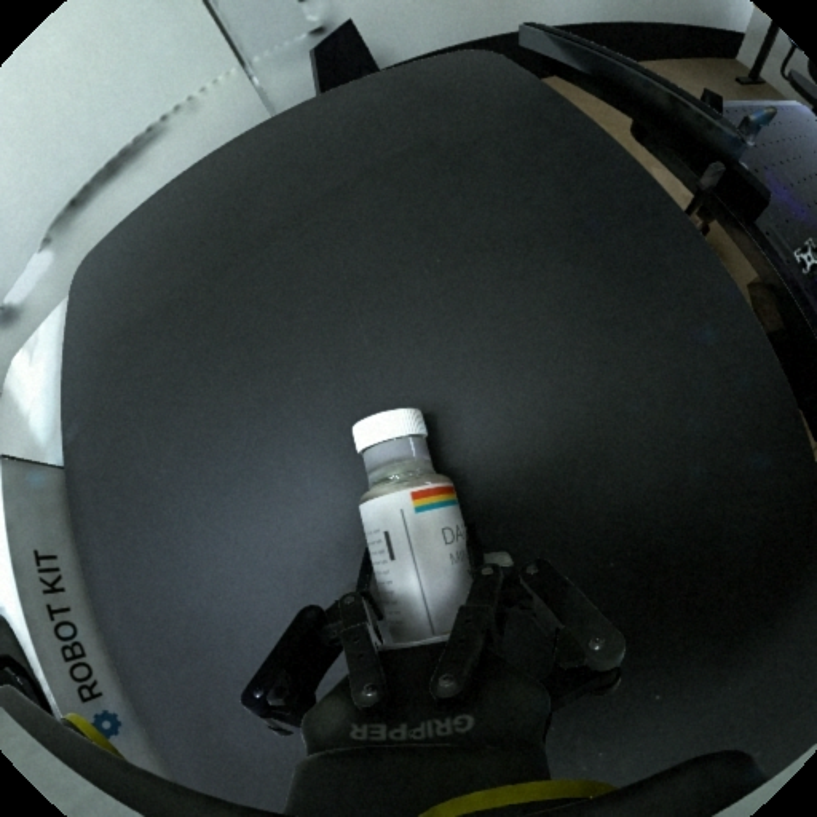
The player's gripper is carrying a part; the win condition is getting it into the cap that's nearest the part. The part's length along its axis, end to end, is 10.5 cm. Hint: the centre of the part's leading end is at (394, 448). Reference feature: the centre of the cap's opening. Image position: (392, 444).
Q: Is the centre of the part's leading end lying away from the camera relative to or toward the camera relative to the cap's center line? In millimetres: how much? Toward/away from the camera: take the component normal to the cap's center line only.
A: Hard to tell from this view: probably between 11.0 mm toward and 12.0 mm away. A closer look or another angle would help.
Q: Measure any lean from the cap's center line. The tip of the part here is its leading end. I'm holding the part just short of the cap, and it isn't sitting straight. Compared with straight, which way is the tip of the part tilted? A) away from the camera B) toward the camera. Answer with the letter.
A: A
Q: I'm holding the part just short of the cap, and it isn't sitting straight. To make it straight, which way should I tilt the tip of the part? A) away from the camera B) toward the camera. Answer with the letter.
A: B
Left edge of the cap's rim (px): (362, 452)
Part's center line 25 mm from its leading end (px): (405, 493)
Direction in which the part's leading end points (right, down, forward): [-0.24, -0.90, 0.35]
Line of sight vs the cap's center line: 81 degrees
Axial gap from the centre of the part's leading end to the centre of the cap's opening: 3.0 mm
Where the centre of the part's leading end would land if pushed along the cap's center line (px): (393, 443)
